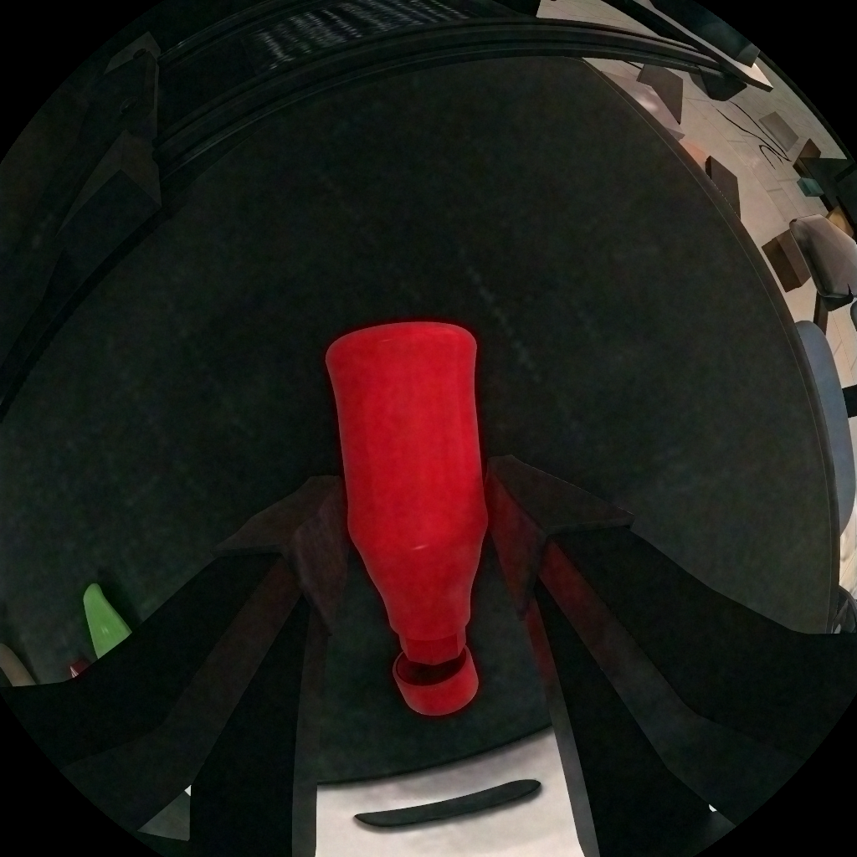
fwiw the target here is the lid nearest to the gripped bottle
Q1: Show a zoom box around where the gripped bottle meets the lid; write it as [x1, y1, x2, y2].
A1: [270, 450, 620, 800]
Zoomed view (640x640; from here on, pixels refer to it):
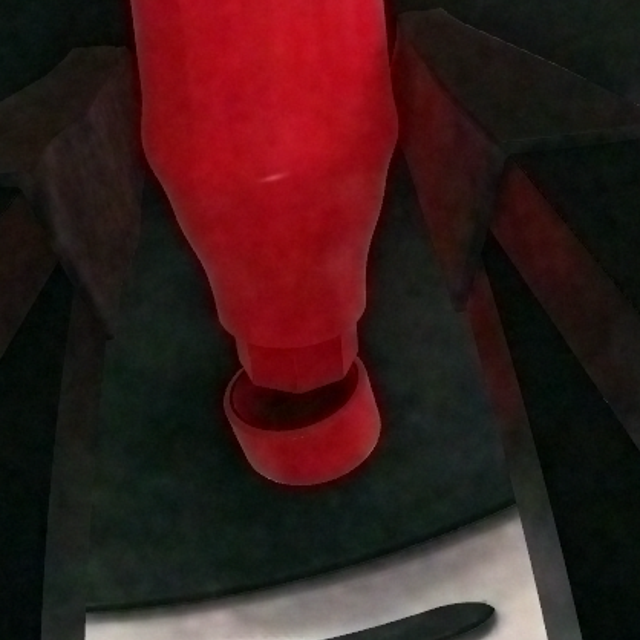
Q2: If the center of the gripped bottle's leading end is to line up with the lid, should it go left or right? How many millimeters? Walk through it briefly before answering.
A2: Leading end at [298, 356], lid at [293, 384]
Gap along the axis ≈ 5.2 mm
Pushed straight in, it lands at [307, 382]
Its miss has a component of 14.7 px right
Scale that way ≈ 7.27 px/mm
Offset = 14.7 / 7.27 = 2.0 mm
=> 2.0 mm left
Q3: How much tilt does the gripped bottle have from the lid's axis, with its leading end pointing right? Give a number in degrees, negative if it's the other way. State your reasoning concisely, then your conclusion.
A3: Leading end at [298, 356]
30 mm back along its center line: [274, 157]
If it were straight, that would be at [234, 163]
The difference has a component of 39.5 px right
At about 8.59 px/mm, that's 39.5 / 8.59 = 4.6 mm
Its tail end leans asin(4.6 / 30) = 9° that way, so its leading end points left
=> -9
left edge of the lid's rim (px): [232, 402]
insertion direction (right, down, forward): [0.25, 0.97, 0.07]
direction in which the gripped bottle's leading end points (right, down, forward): [0.10, 0.99, 0.06]
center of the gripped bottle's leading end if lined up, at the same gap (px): [283, 358]
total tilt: 9°
